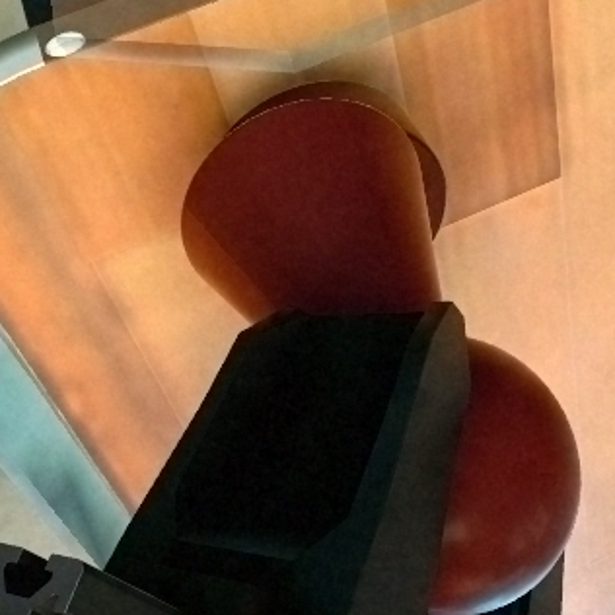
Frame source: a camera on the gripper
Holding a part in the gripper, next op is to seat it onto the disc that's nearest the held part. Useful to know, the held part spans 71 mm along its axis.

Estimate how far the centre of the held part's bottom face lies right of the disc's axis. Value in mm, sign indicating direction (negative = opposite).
-3

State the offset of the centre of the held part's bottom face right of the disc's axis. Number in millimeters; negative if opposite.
-3

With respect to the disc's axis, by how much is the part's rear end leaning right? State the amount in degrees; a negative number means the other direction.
0

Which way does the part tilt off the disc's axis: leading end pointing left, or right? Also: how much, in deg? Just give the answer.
0 degrees

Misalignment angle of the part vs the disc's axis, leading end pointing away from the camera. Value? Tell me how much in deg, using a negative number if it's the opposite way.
+1

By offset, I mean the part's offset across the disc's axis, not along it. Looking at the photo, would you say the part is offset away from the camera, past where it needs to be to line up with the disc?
No

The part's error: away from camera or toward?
Toward the camera.

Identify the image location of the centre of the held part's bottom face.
(302, 203)

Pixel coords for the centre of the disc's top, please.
(338, 229)

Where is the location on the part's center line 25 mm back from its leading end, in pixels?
(358, 307)

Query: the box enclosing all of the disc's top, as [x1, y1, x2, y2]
[218, 125, 450, 321]

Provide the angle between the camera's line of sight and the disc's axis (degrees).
44

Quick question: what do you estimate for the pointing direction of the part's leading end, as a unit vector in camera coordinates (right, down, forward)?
[-0.37, -0.59, 0.72]

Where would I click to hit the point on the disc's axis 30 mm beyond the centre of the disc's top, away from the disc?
(410, 356)

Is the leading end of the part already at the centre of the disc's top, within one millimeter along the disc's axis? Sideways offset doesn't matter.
Yes

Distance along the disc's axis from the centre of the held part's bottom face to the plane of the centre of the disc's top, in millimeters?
0 mm

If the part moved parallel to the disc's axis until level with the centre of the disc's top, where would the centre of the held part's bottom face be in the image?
(301, 201)
